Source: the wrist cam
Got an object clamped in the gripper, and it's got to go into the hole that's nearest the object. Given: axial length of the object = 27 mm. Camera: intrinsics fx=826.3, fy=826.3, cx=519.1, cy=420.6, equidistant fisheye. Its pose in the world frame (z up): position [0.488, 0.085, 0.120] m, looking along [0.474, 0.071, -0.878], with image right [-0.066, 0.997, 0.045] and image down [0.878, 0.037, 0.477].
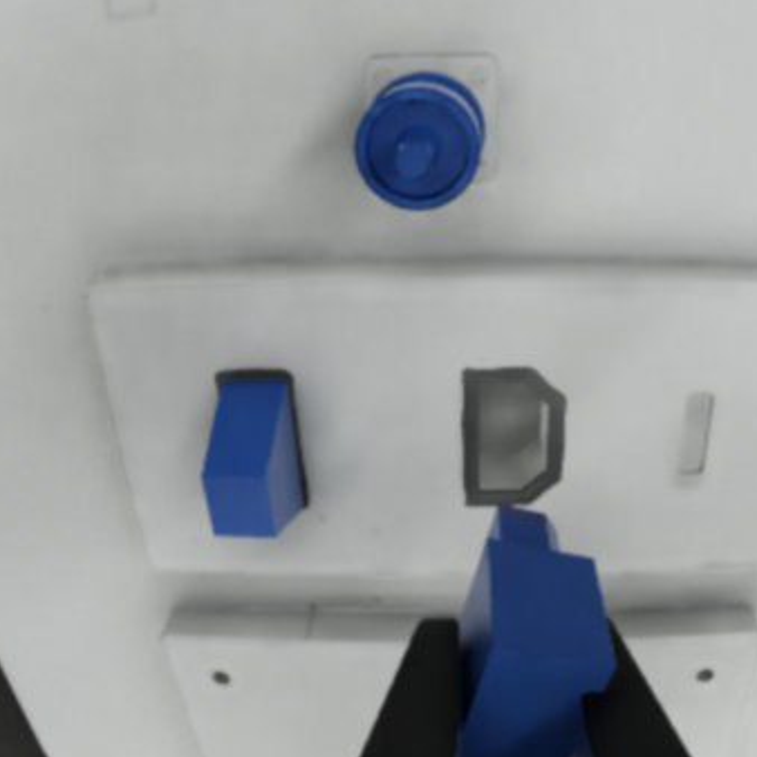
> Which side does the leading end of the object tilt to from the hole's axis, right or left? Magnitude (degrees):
0.6 degrees left
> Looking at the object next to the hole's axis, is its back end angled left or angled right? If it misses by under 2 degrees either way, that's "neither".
neither
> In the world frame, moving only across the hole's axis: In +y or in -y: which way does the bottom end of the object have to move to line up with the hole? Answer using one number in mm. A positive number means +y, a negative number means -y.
1.0
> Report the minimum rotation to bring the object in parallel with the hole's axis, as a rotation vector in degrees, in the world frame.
[1, 0, 0]
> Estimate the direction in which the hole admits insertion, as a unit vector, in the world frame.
[0.00, 0.00, -1.00]
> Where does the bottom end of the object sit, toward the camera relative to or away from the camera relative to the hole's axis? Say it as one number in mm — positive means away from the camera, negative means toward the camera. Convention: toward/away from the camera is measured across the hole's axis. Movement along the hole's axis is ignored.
3.6
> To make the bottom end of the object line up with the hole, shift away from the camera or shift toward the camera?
Toward
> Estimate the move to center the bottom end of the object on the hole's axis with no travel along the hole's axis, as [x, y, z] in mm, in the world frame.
[-3.7, 1.0, 0.0]
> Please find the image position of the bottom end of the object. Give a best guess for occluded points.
[510, 563]
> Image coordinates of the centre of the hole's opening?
[513, 440]
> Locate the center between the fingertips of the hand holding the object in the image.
[500, 638]
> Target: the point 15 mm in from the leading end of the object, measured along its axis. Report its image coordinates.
[517, 647]
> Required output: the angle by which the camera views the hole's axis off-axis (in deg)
29.9
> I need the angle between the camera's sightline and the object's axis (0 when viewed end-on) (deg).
38.4
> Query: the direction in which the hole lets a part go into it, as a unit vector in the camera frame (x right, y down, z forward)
[-0.04, -0.48, 0.88]
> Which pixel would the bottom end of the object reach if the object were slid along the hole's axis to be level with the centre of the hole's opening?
[504, 461]
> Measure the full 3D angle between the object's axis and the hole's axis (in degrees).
0.6
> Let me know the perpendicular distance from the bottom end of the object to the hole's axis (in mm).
3.8
